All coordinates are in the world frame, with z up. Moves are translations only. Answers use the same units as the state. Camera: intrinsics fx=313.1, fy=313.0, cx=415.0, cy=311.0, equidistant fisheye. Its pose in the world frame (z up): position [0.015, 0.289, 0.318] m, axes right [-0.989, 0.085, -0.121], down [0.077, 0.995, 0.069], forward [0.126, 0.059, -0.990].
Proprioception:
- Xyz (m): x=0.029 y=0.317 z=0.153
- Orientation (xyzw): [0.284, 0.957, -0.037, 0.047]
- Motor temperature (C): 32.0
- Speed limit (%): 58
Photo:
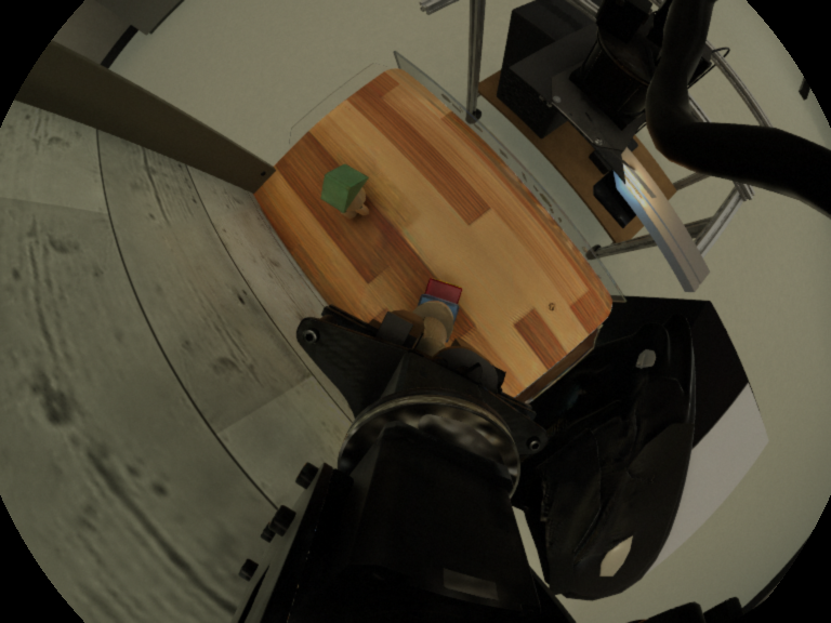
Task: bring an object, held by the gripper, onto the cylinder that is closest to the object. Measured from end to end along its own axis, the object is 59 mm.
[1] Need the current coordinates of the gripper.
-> x=0.029 y=0.317 z=0.153

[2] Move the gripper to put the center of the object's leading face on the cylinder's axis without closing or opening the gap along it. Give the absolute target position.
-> x=0.027 y=0.310 z=0.153
